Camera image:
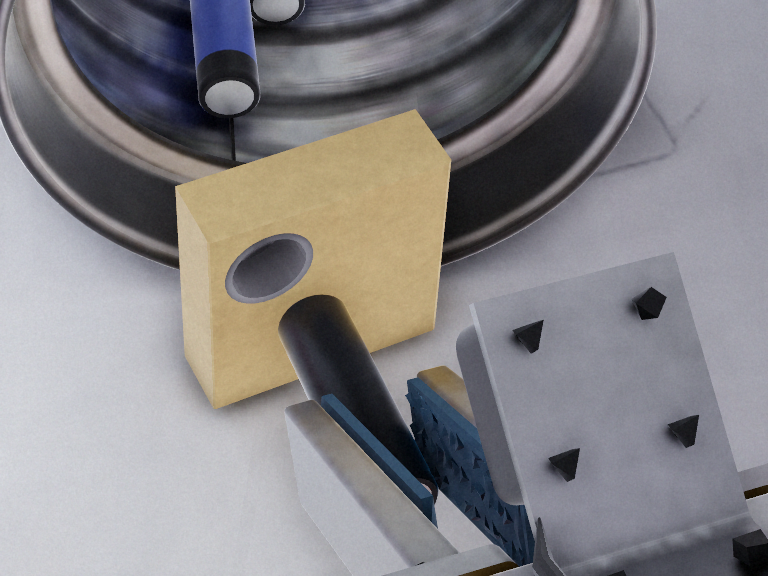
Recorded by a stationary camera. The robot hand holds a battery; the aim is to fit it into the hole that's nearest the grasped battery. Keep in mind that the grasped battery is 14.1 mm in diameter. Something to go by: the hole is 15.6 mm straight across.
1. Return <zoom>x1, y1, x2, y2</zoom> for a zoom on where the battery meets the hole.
<zoom>180, 100, 480, 400</zoom>
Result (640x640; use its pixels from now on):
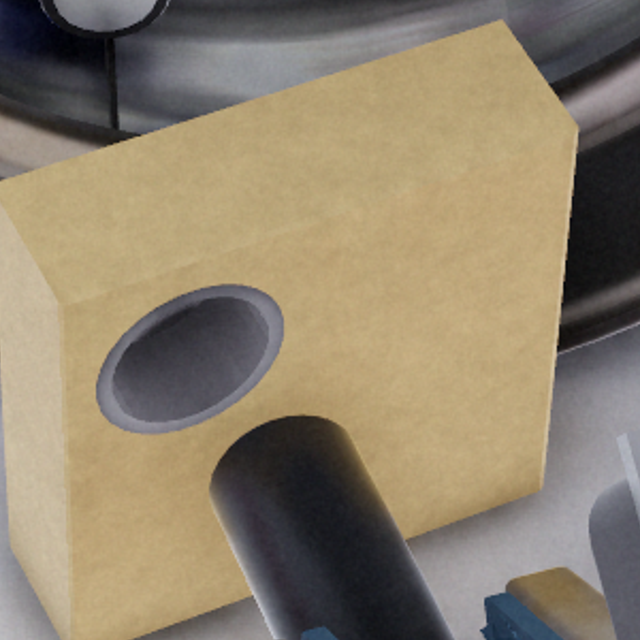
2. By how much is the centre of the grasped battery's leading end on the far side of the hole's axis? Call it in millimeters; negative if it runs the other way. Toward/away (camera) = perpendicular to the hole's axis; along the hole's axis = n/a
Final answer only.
7.5
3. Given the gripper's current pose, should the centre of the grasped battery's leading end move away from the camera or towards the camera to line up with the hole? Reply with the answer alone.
towards
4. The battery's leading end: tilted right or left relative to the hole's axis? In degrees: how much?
right, 4 deg
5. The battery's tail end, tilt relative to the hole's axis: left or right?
left
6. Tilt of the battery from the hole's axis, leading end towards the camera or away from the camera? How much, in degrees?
away, 8 deg
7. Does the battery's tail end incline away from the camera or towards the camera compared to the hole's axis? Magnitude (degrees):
towards, 8 deg
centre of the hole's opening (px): (190, 360)
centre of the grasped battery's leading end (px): (275, 460)
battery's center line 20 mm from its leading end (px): (350, 611)
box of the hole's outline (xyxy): [112, 297, 269, 422]
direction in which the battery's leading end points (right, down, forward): [-0.35, -0.65, 0.67]
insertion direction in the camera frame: [-0.45, -0.69, 0.56]
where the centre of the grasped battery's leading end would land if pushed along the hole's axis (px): (234, 390)
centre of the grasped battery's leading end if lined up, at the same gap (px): (232, 430)
